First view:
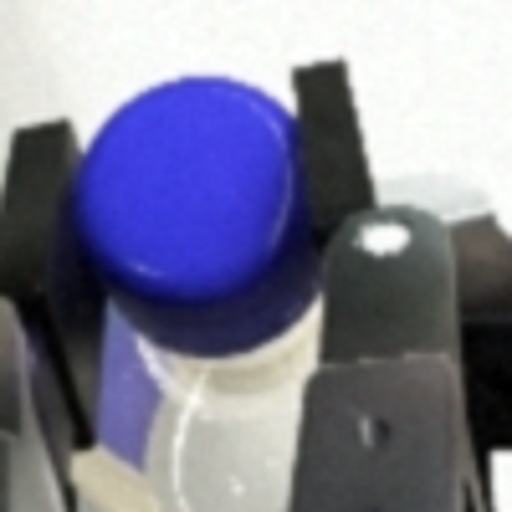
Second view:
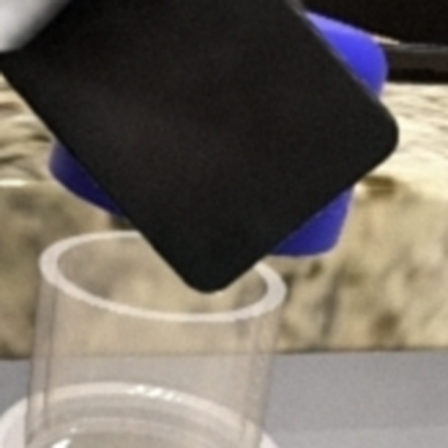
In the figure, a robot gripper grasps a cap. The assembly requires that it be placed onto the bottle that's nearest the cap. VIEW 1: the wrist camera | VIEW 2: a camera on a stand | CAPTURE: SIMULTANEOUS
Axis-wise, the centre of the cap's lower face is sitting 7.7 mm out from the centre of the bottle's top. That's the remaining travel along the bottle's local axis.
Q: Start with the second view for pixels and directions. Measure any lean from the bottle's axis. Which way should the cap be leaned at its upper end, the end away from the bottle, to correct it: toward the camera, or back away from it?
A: Toward the camera
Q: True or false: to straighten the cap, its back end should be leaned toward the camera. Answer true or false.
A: true
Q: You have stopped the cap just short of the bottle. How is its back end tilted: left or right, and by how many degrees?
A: Right, 8°
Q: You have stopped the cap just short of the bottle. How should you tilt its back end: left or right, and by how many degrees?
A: Left, 8°
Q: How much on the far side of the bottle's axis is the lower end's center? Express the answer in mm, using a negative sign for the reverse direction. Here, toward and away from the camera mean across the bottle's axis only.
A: 1
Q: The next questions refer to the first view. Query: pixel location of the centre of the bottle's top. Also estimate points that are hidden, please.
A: [233, 269]
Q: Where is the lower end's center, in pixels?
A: [219, 241]
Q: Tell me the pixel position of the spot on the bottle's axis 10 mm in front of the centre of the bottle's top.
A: [226, 250]
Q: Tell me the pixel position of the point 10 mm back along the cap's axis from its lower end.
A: [205, 209]
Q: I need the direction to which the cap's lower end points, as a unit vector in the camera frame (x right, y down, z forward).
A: [0.10, 0.58, 0.81]
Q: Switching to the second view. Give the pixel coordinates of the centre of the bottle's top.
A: [162, 272]
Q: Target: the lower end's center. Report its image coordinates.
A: [190, 200]
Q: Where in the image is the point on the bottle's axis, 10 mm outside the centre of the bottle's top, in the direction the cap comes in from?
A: [173, 177]
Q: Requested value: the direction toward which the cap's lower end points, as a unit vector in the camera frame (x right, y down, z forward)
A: [-0.23, 0.92, 0.31]
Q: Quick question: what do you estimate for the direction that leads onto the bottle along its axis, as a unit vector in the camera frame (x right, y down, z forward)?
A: [-0.09, 0.94, 0.34]
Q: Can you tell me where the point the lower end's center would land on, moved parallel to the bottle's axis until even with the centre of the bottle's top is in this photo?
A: [181, 272]
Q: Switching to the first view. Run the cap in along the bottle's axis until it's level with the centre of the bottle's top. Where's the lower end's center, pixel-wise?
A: [225, 256]
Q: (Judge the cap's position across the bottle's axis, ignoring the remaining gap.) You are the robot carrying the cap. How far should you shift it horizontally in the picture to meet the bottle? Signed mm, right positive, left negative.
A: +1 mm
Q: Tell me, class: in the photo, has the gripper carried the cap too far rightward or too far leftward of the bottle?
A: It has carried it too far leftward.
